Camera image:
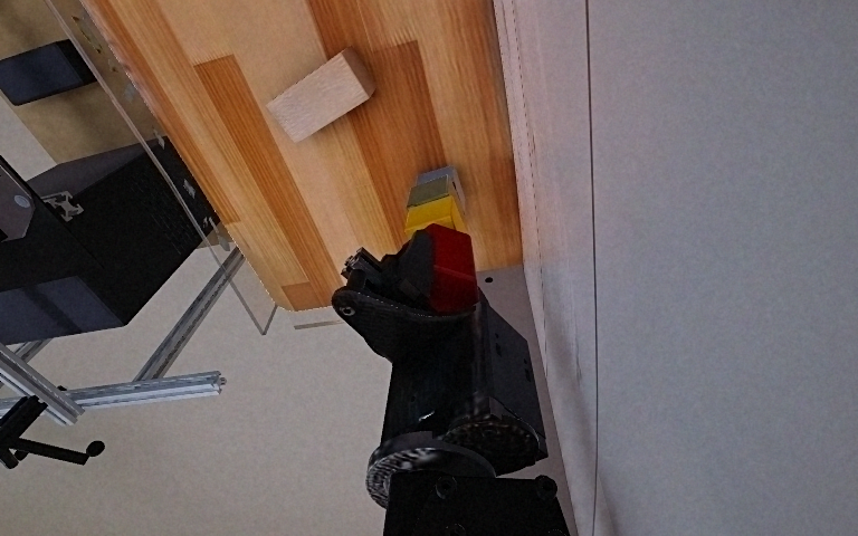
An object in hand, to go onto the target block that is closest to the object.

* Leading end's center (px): [439, 255]
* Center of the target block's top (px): [436, 244]
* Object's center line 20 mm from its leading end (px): [439, 276]
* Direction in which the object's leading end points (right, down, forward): [0.01, -0.57, 0.82]
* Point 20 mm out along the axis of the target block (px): [434, 264]
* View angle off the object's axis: 33 degrees
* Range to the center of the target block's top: 24.6 cm
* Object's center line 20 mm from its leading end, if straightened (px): [437, 277]
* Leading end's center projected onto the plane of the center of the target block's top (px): [440, 238]
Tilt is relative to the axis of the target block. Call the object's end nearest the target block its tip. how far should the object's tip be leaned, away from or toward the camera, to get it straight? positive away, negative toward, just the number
-2°
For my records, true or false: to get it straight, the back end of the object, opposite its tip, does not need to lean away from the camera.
False
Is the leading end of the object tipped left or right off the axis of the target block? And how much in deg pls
2 degrees left
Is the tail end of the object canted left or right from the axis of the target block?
Right
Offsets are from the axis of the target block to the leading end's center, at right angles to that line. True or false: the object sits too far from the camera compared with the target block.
False
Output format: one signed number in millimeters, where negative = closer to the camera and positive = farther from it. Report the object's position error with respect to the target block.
-4.3
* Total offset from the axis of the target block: 4.8 mm
